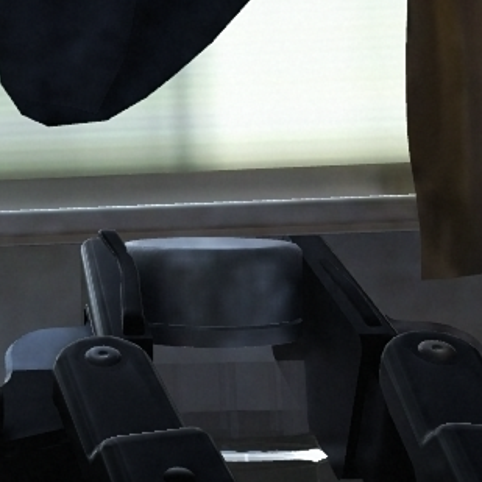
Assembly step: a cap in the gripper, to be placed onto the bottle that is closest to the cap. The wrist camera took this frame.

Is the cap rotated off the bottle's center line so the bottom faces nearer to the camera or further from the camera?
further
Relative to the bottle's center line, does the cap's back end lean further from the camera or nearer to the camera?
nearer
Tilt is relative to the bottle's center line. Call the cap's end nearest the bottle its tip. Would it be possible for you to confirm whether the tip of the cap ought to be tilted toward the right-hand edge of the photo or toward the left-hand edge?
It ought to be tilted toward the right-hand edge.
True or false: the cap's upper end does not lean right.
false
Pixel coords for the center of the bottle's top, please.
(226, 362)
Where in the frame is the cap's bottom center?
(208, 333)
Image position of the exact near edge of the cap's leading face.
(207, 348)
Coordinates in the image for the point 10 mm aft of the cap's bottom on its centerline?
(208, 269)
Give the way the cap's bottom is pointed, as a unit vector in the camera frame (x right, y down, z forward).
[0.01, 1.00, 0.03]
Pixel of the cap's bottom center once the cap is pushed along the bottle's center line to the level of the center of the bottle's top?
(209, 362)
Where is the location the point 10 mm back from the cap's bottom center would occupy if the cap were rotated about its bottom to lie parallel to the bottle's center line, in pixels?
(205, 269)
